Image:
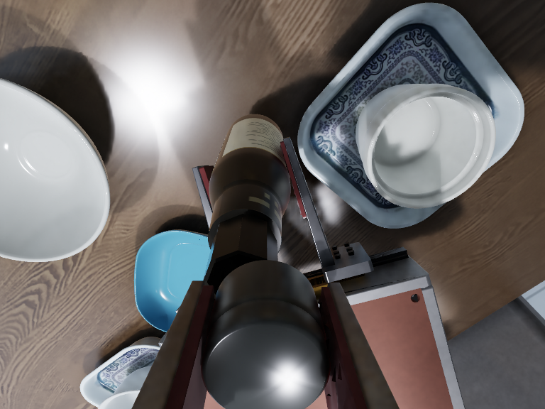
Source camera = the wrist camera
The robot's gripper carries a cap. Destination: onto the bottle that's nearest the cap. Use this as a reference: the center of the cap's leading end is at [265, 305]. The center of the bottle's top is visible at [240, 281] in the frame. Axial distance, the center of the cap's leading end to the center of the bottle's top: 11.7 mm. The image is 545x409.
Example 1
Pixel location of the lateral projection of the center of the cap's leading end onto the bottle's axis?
[238, 306]
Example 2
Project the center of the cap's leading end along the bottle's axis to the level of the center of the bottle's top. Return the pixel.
[265, 280]
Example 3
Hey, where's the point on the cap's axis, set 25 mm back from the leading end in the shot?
[266, 368]
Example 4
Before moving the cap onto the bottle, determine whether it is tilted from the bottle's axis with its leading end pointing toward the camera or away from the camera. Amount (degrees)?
Away, 11°
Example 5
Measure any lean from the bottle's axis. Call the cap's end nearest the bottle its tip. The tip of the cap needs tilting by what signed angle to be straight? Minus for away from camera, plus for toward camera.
+11°
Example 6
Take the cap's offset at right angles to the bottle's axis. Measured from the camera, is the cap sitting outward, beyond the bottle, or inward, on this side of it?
Inward
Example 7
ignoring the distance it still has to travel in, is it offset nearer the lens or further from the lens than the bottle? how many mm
nearer the lens, 0.8 mm
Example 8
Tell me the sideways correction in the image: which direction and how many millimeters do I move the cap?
Left, 8.4 mm
